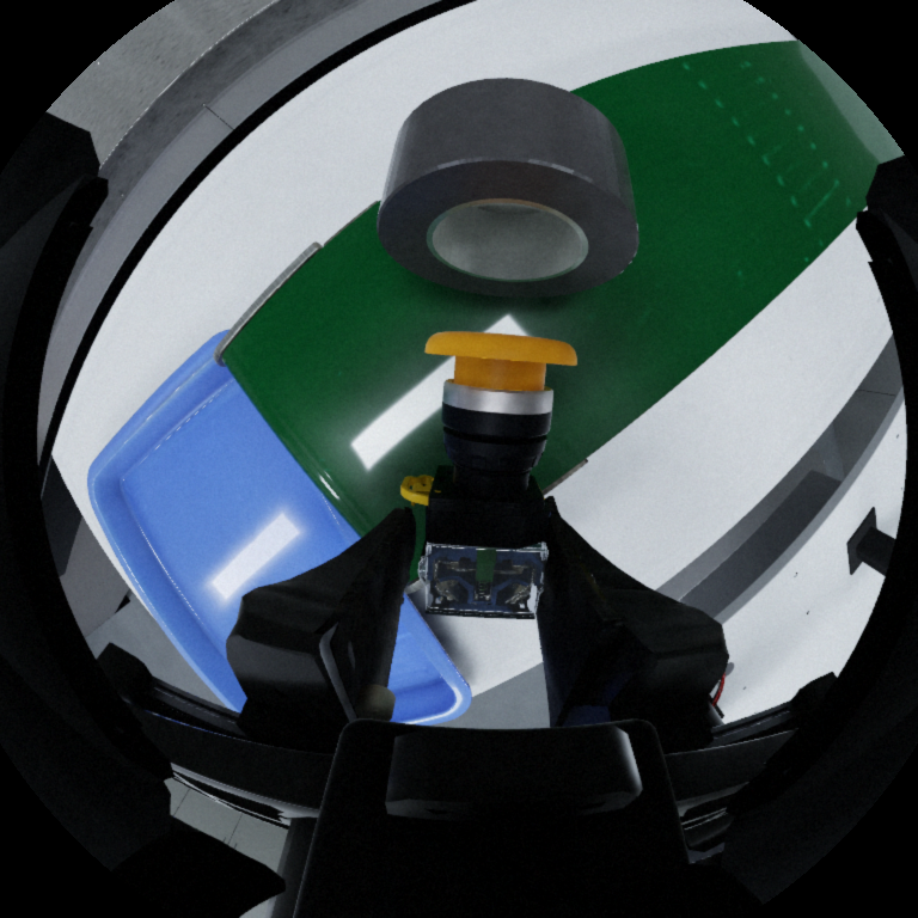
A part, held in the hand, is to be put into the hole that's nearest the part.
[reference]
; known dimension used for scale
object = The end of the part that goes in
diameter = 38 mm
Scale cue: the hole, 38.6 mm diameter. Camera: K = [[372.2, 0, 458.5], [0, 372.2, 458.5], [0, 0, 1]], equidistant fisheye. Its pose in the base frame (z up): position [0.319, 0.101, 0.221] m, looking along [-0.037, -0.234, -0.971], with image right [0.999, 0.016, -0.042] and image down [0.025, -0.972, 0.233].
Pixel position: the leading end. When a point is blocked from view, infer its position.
[502, 334]
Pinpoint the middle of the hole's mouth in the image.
[507, 247]
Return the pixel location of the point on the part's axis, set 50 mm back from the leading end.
[487, 519]
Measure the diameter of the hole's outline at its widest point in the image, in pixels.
150 px
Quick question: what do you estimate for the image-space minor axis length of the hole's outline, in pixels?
76 px
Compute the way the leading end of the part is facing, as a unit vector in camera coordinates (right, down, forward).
[0.06, -0.96, -0.29]
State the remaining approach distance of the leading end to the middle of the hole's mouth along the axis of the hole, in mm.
23.8 mm
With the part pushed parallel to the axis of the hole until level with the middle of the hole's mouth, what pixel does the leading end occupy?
[506, 253]
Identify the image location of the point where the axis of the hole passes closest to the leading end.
[502, 330]
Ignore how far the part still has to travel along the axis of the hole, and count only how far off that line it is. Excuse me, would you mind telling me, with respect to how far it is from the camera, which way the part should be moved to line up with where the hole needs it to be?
Nearer the camera
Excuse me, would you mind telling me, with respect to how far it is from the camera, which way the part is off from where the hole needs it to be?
Too far from the camera
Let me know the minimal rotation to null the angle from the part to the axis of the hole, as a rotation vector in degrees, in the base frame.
[-15, 1, -1]
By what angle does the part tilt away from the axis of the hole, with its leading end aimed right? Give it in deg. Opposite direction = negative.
0
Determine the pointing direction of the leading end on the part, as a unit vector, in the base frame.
[0.04, 1.00, 0.05]
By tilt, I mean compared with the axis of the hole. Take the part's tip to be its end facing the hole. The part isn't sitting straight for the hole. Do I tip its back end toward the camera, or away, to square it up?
Toward
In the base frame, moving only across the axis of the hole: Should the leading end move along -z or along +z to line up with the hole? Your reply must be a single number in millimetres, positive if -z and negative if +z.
-3.5
